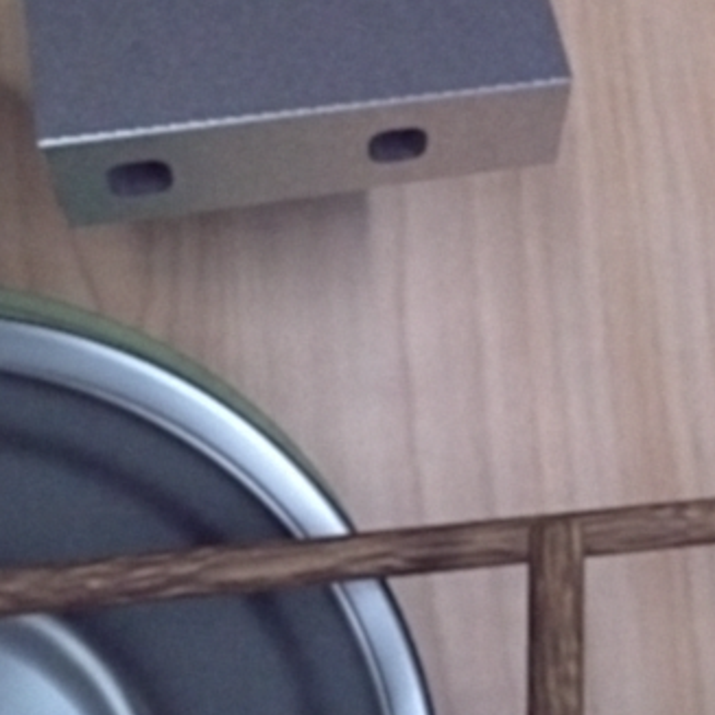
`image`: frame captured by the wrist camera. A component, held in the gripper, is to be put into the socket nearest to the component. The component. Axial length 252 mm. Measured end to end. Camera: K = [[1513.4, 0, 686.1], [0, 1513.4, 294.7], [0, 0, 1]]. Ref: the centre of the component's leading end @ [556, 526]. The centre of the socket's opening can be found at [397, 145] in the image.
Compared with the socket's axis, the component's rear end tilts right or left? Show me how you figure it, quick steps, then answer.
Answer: Leading end at [556, 526]
20 mm back along its center line: [555, 679]
If it were straight, that would be at [592, 674]
The difference has a component of 37.5 px left
At about 8.01 px/mm, that's 37.5 / 8.01 = 4.7 mm
Its rear end leans asin(4.7 / 20) = 14° that way, so its leading end points right
=> Left

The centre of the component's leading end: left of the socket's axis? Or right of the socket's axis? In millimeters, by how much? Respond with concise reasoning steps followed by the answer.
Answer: Leading end at [556, 526], socket at [397, 145]
Gap along the axis ≈ 68.9 mm
Pushed straight in, it lands at [452, 100]
Its miss has a component of 63.1 px right
Scale that way ≈ 6.6 px/mm
Offset = 63.1 / 6.6 = 9.6 mm
=> Right, 9.6 mm

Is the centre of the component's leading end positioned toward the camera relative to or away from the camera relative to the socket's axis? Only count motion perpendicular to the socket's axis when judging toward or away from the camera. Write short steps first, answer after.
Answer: Leading end at [556, 526], socket at [397, 145]
Gap along the axis ≈ 68.9 mm
Pushed straight in, it lands at [452, 100]
Its miss has a component of 32.7 px toward the camera
Scale that way ≈ 3.65 px/mm
Offset = 32.7 / 3.65 = 9.0 mm
=> Toward

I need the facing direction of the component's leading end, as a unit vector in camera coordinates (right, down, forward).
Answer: [-0.03, -0.89, 0.45]

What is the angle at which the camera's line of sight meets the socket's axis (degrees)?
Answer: 57 degrees

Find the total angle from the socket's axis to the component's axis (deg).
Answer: 14 degrees
